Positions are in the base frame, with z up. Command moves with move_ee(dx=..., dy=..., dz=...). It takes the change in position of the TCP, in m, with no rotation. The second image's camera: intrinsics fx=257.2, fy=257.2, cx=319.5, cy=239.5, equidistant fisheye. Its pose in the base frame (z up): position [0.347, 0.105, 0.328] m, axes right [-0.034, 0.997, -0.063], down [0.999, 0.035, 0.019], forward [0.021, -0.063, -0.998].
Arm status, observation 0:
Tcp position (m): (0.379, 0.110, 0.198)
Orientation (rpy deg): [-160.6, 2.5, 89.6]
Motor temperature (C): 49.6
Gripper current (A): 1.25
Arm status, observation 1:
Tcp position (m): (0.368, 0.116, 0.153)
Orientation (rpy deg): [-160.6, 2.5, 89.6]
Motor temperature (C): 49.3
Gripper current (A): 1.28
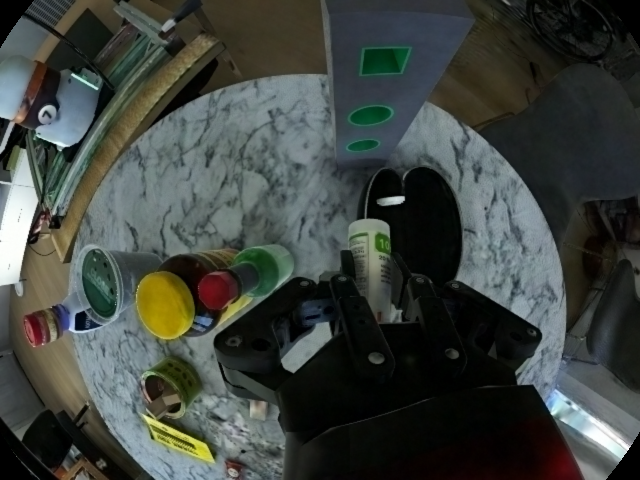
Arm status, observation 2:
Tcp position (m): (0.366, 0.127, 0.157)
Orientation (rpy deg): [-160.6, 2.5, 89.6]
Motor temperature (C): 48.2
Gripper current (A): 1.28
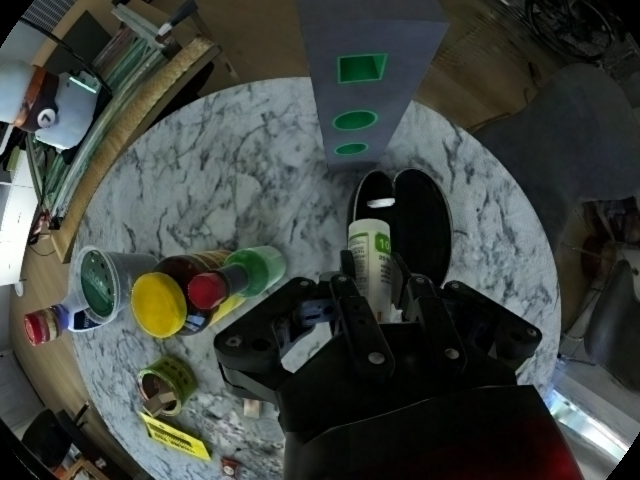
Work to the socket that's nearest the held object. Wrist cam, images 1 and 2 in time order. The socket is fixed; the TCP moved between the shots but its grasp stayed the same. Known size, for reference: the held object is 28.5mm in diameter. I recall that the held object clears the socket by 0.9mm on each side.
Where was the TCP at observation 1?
(0.368, 0.116, 0.153)
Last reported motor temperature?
48.2 C
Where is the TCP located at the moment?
(0.366, 0.127, 0.157)
